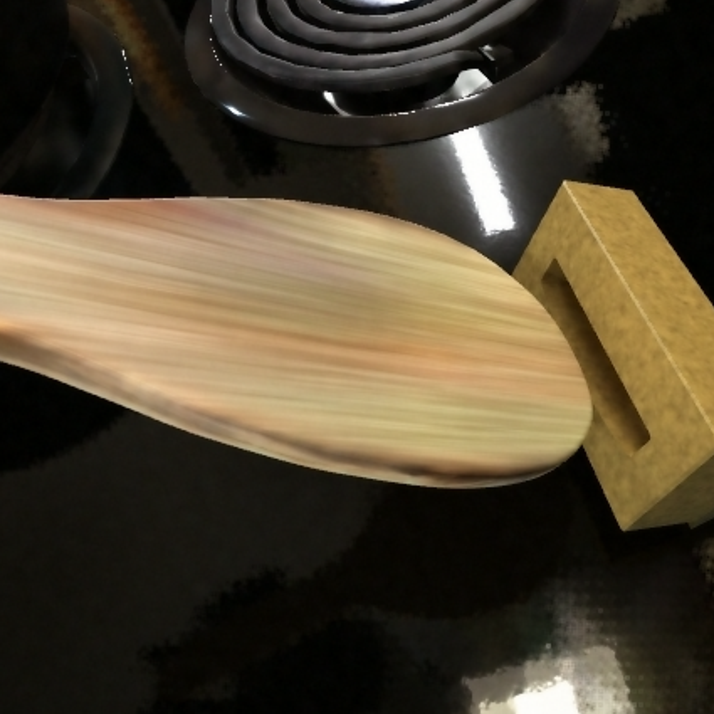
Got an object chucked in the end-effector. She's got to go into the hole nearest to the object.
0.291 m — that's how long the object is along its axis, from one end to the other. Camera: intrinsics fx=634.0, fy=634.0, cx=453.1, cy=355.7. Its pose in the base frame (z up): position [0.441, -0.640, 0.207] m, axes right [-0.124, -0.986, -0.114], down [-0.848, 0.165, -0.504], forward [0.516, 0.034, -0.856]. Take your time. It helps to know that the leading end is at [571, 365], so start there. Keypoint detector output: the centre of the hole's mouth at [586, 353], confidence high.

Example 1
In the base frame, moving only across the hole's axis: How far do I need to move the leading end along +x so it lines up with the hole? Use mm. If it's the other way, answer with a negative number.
4.8
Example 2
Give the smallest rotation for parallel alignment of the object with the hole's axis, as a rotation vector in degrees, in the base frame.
[-11, -2, 1]
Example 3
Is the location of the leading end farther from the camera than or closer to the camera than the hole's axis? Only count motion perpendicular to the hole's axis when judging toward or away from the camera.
Closer
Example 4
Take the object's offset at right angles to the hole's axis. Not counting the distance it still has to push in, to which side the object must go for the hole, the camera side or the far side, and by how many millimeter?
To the far side, 4.9 mm.
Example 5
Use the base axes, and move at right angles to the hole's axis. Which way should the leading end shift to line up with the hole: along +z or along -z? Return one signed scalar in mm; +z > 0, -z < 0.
-2.2
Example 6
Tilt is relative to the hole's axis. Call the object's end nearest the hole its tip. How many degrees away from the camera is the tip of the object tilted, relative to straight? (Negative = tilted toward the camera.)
9°
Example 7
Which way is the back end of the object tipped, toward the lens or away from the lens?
Toward the lens
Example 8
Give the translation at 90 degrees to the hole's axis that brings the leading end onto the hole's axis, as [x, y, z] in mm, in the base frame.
[4.8, 1.8, -2.2]
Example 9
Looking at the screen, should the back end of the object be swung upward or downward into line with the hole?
downward
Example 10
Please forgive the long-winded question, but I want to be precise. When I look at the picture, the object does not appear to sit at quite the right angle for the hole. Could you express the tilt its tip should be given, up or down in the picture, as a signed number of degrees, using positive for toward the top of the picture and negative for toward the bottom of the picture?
+8°
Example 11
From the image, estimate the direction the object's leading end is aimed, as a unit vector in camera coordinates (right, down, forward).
[0.82, 0.14, 0.56]
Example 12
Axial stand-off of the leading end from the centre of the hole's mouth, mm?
7.5 mm
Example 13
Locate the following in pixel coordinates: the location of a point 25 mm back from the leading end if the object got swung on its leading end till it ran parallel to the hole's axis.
[466, 365]
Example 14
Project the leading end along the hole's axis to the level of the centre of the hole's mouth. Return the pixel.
[600, 365]
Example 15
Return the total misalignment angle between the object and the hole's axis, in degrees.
11
